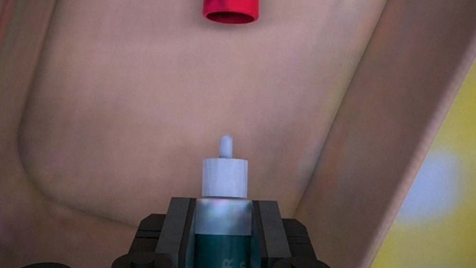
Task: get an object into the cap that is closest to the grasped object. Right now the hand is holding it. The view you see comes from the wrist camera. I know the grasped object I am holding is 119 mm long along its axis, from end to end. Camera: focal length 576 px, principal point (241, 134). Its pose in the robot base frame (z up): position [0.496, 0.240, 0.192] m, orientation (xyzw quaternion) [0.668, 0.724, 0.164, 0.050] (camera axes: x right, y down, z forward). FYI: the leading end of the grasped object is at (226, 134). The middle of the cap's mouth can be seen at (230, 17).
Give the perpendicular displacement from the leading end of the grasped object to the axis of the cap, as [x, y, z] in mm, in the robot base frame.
[0.6, -0.2, -1.7]
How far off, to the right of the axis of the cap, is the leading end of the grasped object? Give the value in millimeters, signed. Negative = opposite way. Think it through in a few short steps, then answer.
Leading end at (226, 134), cap at (230, 17)
Gap along the axis ≈ 33.2 mm
Pushed straight in, it lands at (231, 15)
Its miss has a component of 1.5 px to the right
Scale that way ≈ 3.54 px/mm
Offset = 1.5 / 3.54 = 0.4 mm
Final answer: +0.4
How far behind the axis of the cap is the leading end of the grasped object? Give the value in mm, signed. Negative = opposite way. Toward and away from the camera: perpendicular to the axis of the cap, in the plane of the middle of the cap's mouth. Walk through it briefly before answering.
Leading end at (226, 134), cap at (230, 17)
Gap along the axis ≈ 33.2 mm
Pushed straight in, it lands at (231, 15)
Its miss has a component of 1.6 px toward the viewer
Scale that way ≈ 0.88 px/mm
Offset = 1.6 / 0.88 = 1.8 mm
Final answer: -1.8
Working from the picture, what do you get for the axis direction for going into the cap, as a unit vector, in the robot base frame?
[-0.94, 0.00, -0.34]
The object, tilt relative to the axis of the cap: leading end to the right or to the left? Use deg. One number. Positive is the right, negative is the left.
-1
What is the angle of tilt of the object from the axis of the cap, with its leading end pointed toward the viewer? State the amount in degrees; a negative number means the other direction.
-5
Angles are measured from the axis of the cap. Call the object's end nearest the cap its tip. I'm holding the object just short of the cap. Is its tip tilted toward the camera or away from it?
Away from the camera.
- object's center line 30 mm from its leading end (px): (223, 243)
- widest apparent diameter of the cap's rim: 48 px
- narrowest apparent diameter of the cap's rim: 12 px
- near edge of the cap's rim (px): (230, 11)
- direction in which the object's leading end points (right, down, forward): [0.02, -0.99, 0.13]
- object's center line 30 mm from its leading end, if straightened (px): (221, 242)
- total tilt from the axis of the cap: 5 degrees
